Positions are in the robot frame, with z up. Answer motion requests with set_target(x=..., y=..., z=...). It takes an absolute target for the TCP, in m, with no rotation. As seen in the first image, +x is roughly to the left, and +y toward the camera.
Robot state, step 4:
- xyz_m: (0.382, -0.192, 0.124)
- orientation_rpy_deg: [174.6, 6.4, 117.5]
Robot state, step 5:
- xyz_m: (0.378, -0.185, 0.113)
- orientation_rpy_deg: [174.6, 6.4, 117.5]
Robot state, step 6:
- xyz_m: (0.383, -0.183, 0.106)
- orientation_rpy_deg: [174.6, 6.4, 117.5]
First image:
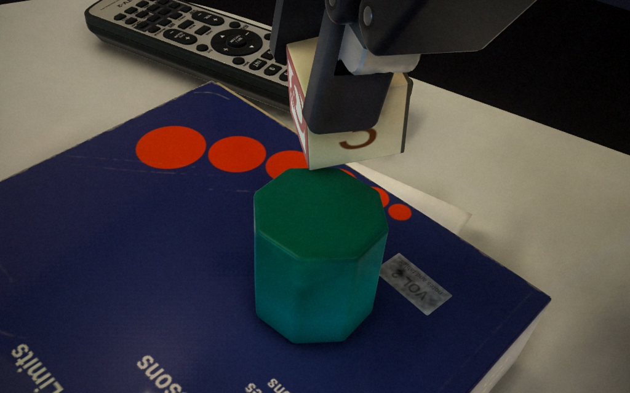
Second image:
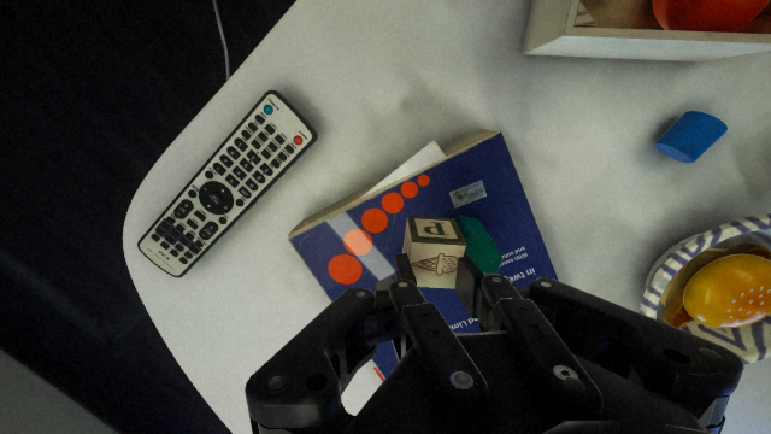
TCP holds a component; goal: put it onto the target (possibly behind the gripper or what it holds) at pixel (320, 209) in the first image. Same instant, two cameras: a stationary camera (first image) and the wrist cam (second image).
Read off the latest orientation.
[174.6, 6.4, 117.5]
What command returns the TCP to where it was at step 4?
set_target(x=0.382, y=-0.192, z=0.124)
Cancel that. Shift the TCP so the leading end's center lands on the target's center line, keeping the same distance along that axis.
set_target(x=0.386, y=-0.148, z=0.106)
